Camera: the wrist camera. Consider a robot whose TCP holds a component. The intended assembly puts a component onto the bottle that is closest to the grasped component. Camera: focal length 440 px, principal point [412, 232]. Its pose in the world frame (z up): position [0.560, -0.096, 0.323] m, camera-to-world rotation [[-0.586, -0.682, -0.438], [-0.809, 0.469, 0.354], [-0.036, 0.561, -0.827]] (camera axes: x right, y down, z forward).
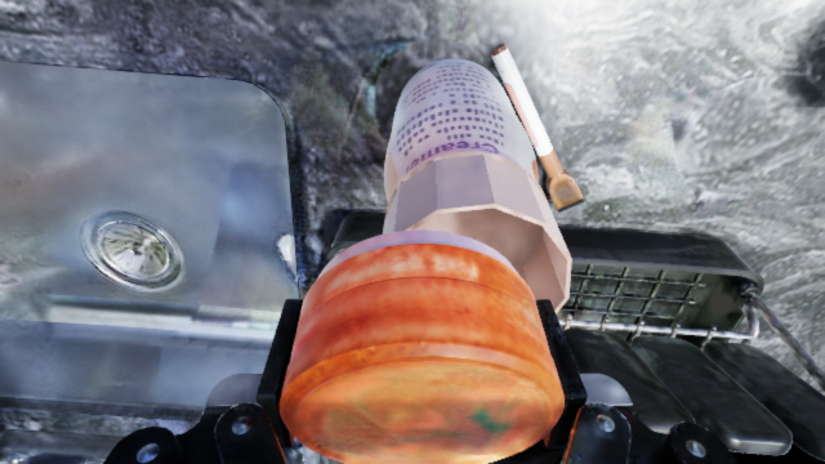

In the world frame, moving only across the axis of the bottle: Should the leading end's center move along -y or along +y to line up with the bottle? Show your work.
Move right ≈ 18.0 mm, along [-0.53, -0.85, 0.00]
Move farther from the camera ≈ 1.0 mm, along [-0.85, 0.53, 0.00]
y: 18.0 × -0.85 + 1.0 × 0.53 = -14.8 mm
Final answer: -y

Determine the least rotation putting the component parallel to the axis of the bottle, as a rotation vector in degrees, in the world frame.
[4, 10, 0]

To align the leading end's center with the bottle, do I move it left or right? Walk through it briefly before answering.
Leading end at [417, 304], bottle at [472, 287]
Gap along the axis ≈ 8.6 mm
Pushed straight on, it lands at [418, 286]
Its miss has a component of 54.2 px left
Scale that way ≈ 3.01 px/mm
Offset = 54.2 / 3.01 = 18.0 mm
Final answer: Right

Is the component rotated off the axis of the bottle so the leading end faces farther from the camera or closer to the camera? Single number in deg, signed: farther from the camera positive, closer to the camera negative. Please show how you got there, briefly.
If it were straight, the component would be seen about 44° from end-on
It's seen about 54° from end-on
Its back end leans 54 - 44 = 10° farther from the camera, so its leading end points closer to the camera
Final answer: -10

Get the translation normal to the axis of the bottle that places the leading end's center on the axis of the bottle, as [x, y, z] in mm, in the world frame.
[-10.3, -14.8, 0.0]

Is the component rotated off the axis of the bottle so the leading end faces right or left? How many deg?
2 degrees left

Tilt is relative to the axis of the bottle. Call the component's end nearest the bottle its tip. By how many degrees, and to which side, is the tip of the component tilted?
2° to the left
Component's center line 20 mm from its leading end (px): [419, 361]
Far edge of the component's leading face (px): [423, 358]
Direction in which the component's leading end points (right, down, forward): [-0.02, -0.70, 0.72]
